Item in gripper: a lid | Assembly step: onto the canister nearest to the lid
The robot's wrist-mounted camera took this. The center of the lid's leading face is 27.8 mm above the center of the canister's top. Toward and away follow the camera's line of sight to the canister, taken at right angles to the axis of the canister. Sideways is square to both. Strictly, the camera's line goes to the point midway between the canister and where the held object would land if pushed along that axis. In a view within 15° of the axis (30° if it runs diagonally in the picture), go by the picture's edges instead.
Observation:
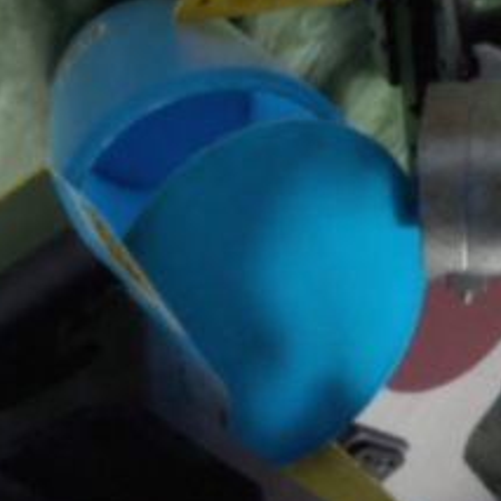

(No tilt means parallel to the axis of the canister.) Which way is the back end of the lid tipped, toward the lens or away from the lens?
Toward the lens
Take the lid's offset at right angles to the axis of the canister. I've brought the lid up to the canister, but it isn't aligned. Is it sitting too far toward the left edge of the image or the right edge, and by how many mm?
The right edge, 4.5 mm
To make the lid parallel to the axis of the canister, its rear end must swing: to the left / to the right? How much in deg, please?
Left, 18°
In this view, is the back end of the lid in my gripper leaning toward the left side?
No
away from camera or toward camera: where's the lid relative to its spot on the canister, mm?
away from camera, 11.2 mm
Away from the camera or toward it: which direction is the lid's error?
Away from the camera.
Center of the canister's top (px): x=222, y=232
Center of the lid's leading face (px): x=283, y=310
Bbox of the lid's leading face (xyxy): [95, 117, 416, 469]
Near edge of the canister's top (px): x=152, y=101
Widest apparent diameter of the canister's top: 310 px
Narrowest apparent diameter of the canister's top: 255 px
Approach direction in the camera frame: [-0.35, -0.36, 0.86]
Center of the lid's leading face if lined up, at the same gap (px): x=252, y=291
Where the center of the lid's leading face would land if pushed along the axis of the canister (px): x=250, y=252
